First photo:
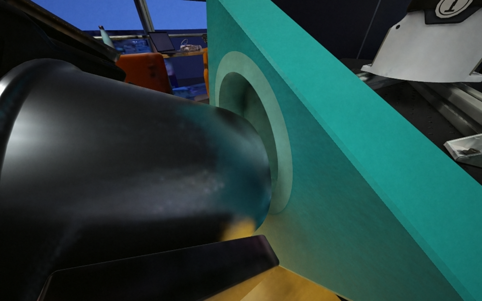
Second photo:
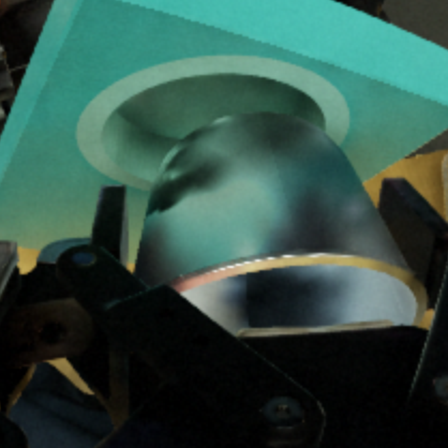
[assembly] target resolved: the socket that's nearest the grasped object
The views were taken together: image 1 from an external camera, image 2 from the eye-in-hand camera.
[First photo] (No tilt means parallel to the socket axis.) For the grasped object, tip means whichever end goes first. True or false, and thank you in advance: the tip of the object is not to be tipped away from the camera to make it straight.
True
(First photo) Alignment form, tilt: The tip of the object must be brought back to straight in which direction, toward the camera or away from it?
The tip must be brought back 11° toward the camera.
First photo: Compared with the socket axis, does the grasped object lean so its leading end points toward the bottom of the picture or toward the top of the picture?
Down
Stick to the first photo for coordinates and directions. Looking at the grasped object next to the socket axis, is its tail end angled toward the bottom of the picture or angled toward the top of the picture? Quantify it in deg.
Up, 11°
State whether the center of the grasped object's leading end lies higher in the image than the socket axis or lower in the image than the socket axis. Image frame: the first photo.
Lower
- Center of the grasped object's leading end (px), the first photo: x=237, y=170
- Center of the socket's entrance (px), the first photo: x=239, y=140
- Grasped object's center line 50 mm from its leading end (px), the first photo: x=114, y=190
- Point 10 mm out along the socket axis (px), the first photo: x=223, y=145
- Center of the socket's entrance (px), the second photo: x=213, y=140
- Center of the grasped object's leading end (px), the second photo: x=249, y=177
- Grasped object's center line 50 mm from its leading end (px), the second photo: x=270, y=322
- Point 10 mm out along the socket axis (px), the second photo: x=216, y=170
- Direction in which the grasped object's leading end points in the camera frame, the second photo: [0.03, -0.70, 0.71]
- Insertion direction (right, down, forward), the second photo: [0.02, -0.87, 0.50]
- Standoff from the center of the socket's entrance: 7 mm
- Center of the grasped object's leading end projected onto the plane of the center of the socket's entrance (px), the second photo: x=247, y=156
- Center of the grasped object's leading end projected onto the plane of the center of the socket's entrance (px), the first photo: x=249, y=166
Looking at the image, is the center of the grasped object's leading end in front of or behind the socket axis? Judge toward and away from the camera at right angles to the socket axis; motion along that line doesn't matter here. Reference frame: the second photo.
Behind
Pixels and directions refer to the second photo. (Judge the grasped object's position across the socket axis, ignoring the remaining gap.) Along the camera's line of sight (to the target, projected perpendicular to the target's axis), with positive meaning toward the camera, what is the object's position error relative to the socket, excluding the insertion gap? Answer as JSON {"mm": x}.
{"mm": -12}
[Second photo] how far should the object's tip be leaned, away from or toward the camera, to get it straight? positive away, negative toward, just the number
-15°
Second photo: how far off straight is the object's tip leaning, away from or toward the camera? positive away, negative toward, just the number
+15°
